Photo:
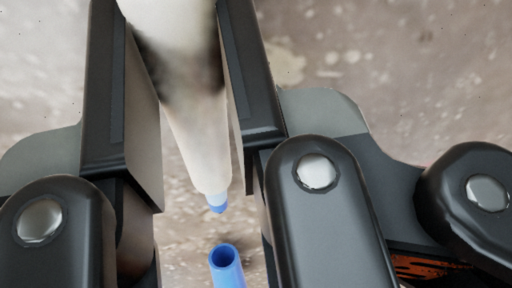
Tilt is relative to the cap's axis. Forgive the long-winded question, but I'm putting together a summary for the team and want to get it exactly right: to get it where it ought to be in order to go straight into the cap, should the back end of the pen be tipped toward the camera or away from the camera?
Away

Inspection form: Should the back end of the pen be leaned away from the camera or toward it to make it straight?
The back end should be leaned 13° away from the camera.

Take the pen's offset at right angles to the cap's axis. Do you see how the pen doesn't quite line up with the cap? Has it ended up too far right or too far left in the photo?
It's ended up too far right.

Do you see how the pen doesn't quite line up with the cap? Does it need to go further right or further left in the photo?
It needs to go further left.

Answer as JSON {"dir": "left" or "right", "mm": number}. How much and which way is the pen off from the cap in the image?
{"dir": "right", "mm": 3}
